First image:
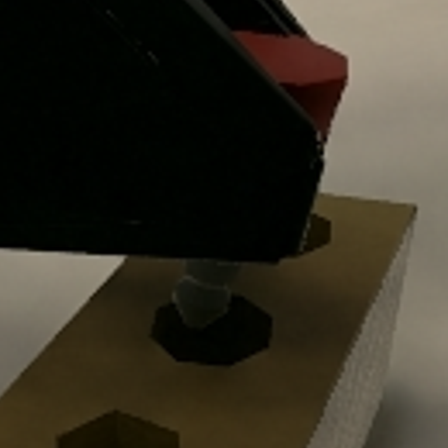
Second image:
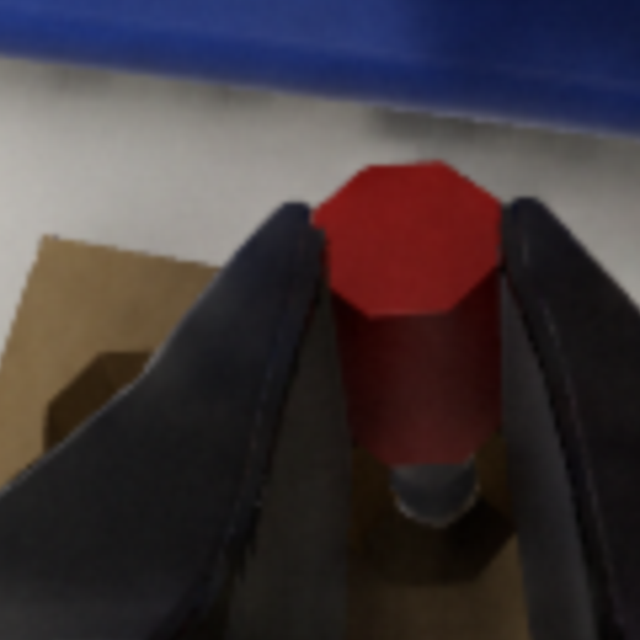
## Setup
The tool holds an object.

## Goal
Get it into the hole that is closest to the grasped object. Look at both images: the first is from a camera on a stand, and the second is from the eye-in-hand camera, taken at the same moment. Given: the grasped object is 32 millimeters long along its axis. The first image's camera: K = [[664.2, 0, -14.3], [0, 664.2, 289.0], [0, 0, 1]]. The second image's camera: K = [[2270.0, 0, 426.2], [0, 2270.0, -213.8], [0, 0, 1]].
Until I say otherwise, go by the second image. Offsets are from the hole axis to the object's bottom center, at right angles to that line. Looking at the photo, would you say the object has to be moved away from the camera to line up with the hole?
Yes

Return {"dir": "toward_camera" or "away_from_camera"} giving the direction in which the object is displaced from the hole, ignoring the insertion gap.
{"dir": "toward_camera"}

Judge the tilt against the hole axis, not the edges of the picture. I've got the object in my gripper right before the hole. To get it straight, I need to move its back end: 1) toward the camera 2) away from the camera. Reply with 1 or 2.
1
